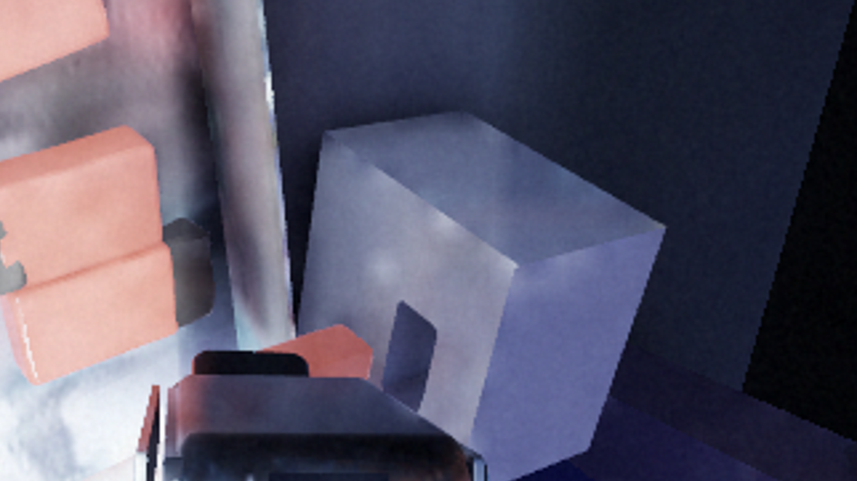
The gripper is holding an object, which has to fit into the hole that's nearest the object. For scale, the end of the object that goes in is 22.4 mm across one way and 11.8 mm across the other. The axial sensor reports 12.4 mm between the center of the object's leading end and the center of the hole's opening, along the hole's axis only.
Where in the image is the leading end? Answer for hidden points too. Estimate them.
x=352, y=376
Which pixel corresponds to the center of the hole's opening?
x=408, y=360
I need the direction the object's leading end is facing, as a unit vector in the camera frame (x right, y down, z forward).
[0.79, -0.27, 0.54]
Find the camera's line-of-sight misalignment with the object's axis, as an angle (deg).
54.5°
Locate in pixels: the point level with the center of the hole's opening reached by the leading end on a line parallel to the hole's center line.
x=398, y=362
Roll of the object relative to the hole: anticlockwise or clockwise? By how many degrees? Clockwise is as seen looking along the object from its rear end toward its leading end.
clockwise, 0.5°
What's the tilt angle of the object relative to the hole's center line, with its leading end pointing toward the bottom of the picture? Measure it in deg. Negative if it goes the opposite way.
-2.6
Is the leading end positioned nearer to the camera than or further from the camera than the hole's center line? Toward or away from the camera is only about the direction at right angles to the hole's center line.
further
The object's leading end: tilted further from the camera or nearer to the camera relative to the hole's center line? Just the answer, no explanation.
further
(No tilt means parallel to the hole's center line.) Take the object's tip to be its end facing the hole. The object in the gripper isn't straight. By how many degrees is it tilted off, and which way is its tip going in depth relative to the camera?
2.8°, tip away from the camera
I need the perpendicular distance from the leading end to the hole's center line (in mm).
3.7 mm
